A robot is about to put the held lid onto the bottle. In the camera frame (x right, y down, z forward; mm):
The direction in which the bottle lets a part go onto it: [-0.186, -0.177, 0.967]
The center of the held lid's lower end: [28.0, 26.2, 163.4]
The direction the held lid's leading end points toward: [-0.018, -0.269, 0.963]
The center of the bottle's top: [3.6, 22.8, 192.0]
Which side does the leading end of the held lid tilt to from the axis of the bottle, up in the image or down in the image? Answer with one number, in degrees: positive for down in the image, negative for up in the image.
-5.3
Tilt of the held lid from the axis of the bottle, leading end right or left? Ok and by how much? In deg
9.6° right
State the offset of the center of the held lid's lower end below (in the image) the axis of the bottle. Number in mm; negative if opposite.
-1.7
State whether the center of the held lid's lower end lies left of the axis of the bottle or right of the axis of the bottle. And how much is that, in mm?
18.7 mm right
